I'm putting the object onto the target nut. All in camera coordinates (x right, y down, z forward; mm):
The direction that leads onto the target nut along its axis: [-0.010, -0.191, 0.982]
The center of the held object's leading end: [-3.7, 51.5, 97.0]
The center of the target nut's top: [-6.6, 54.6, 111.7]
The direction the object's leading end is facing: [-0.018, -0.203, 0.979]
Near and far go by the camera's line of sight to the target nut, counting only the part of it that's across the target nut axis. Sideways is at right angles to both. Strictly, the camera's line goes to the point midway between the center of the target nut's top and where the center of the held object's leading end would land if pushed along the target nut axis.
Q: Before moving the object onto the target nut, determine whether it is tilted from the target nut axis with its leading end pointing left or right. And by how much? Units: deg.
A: 0 degrees
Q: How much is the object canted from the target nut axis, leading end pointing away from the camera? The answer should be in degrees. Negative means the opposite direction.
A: -1
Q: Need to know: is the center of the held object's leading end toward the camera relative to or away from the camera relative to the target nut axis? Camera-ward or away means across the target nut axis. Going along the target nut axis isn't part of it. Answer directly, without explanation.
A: toward
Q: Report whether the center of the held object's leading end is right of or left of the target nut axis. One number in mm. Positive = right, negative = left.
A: 2.4
